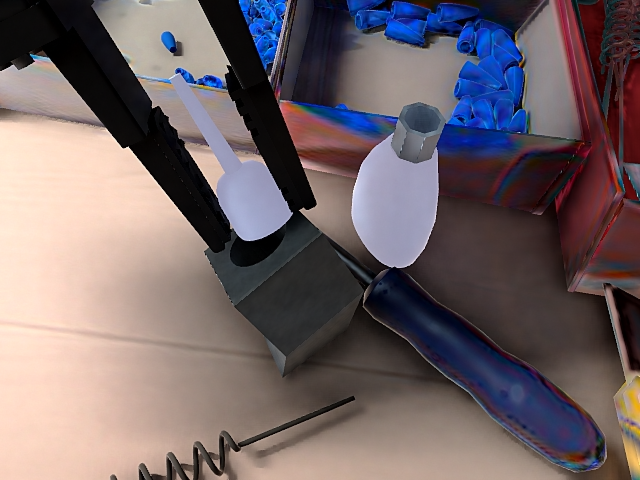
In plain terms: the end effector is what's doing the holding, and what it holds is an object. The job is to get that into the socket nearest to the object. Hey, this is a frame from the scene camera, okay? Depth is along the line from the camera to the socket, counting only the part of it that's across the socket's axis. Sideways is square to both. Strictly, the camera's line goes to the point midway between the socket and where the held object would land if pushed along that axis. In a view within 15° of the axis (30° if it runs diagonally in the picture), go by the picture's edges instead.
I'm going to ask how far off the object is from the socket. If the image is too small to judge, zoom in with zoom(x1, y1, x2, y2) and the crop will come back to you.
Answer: zoom(70, 30, 370, 330)
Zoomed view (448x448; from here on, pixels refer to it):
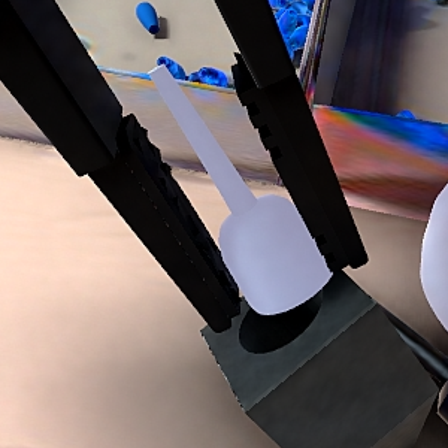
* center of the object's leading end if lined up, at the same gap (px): (272, 305)
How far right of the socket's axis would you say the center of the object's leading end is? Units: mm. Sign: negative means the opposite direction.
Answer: 5.6
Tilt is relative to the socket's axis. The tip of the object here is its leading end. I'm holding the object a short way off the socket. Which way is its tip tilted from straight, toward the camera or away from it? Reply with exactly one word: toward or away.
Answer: toward
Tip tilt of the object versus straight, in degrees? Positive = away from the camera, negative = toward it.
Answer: -7°
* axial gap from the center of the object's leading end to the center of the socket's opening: 2.5 mm
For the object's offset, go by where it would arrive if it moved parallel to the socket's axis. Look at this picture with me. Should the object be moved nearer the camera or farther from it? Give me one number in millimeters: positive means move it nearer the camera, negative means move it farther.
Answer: +1.1 mm
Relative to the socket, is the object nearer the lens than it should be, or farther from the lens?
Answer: Farther
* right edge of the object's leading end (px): (333, 257)
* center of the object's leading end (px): (294, 284)
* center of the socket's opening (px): (280, 313)
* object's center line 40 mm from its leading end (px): (173, 96)
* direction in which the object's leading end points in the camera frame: [0.44, 0.75, 0.50]
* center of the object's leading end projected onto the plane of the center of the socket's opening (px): (301, 292)
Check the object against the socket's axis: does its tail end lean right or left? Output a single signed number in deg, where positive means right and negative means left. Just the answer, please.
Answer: 6
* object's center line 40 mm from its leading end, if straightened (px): (157, 116)
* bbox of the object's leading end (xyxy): [252, 254, 336, 316]
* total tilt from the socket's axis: 9°
